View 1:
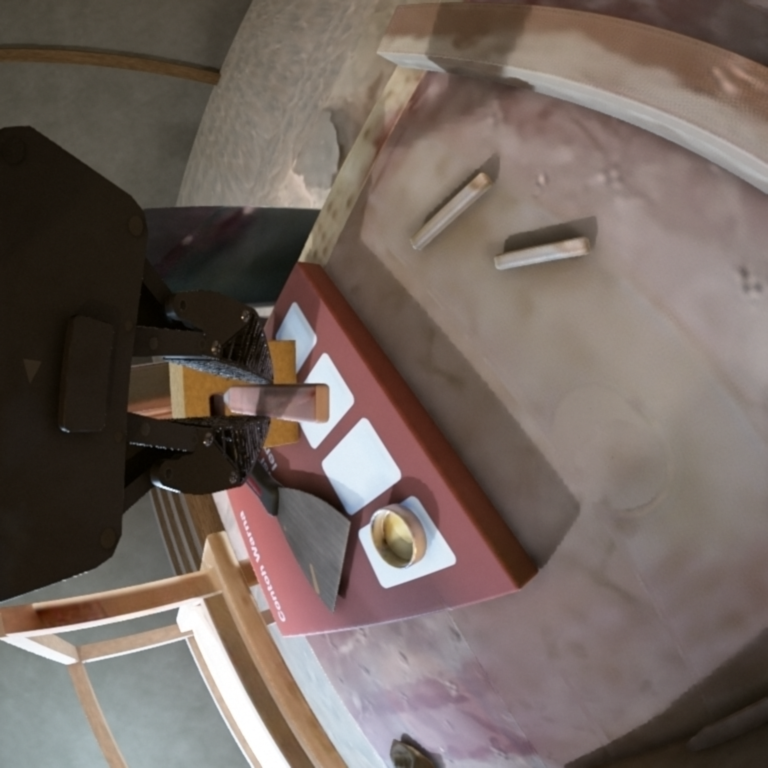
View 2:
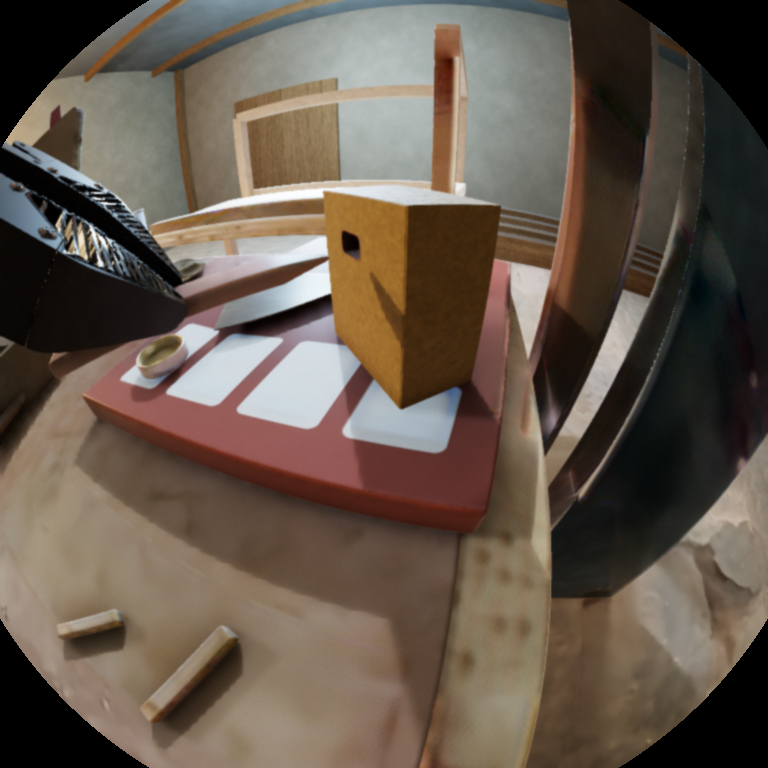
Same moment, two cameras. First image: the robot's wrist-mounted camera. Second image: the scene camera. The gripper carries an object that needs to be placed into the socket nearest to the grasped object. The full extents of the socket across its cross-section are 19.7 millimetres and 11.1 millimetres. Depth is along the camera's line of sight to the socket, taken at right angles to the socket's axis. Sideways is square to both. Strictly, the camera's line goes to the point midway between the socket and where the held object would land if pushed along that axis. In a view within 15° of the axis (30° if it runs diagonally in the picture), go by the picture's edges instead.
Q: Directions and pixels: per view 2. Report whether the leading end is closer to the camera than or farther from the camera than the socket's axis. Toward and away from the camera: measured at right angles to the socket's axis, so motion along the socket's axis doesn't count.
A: closer
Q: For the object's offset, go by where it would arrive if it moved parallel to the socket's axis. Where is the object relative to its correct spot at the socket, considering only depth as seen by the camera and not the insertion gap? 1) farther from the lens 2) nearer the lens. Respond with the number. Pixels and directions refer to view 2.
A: 2
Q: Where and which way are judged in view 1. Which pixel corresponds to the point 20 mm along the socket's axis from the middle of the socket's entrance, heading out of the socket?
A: [226, 412]
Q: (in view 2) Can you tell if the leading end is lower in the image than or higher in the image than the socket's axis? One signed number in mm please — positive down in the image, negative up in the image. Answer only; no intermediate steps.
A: 3.5
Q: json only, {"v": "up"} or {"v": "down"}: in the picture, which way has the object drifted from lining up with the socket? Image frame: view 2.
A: {"v": "down"}
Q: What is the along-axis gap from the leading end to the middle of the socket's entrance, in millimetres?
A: 14.2 mm
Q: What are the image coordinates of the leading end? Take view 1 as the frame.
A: [224, 397]
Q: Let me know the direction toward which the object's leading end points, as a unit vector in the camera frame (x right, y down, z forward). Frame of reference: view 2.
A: [0.83, -0.37, 0.42]
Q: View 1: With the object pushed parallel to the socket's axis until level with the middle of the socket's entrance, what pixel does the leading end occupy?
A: [217, 395]
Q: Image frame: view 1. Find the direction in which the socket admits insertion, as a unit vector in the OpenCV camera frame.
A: [-0.67, -0.08, 0.74]
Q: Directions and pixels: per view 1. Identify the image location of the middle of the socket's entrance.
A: [217, 408]
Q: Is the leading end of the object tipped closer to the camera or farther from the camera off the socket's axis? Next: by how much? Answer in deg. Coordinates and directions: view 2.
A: farther, 5 degrees
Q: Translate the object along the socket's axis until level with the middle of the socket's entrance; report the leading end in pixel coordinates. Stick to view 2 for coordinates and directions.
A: [358, 251]
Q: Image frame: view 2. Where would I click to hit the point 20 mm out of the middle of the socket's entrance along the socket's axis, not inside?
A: [308, 252]
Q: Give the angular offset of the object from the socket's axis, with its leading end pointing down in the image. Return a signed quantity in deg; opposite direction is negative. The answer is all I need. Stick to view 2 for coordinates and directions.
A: -1
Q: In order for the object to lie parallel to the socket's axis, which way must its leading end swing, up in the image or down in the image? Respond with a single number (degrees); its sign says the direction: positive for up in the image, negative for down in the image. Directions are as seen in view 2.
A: -1
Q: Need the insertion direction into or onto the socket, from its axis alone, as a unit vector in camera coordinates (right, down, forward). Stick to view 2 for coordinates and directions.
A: [0.87, -0.32, 0.37]
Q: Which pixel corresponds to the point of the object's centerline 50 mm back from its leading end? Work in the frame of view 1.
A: [253, 399]
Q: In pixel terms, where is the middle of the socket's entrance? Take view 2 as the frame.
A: [350, 244]
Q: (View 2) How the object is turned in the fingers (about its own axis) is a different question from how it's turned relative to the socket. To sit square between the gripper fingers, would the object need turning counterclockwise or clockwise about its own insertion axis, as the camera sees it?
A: Clockwise
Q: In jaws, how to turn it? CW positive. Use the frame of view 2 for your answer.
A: +4°
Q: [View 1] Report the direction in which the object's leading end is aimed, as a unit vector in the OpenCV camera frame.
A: [-0.67, 0.01, 0.74]
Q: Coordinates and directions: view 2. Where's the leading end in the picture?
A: [327, 256]
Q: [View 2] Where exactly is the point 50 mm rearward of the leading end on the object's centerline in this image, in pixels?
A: [209, 291]
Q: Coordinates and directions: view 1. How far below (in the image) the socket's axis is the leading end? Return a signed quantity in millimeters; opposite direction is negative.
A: -8.4
